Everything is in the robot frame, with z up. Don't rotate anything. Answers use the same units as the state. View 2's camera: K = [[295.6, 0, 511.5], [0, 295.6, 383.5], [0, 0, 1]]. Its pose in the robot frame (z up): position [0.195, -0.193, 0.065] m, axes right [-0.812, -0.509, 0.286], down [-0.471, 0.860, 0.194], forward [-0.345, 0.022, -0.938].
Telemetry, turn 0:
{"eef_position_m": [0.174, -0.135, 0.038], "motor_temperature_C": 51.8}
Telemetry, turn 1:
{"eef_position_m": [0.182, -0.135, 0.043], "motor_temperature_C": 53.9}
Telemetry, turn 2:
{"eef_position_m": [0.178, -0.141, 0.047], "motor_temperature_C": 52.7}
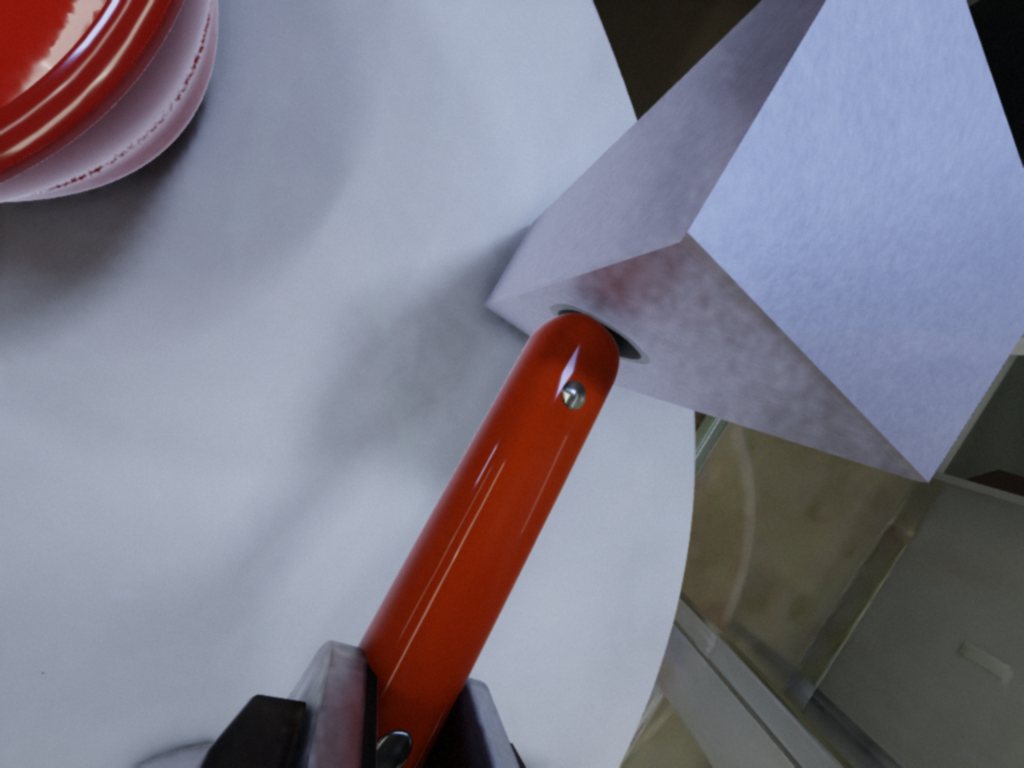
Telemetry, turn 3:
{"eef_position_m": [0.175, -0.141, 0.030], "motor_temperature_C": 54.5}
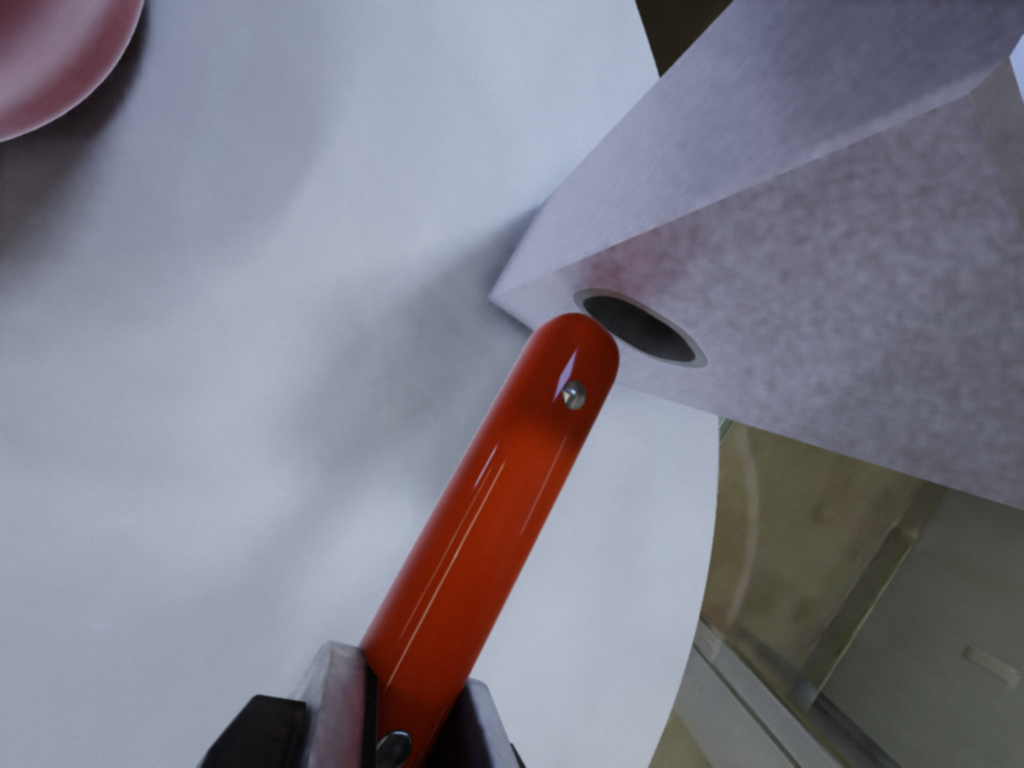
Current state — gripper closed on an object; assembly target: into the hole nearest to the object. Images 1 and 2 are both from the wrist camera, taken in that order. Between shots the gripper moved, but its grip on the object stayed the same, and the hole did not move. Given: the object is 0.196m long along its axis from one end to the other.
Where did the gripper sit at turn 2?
[0.178, -0.141, 0.047]
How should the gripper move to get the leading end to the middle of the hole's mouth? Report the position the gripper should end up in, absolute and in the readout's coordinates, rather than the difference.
[0.168, -0.144, 0.034]
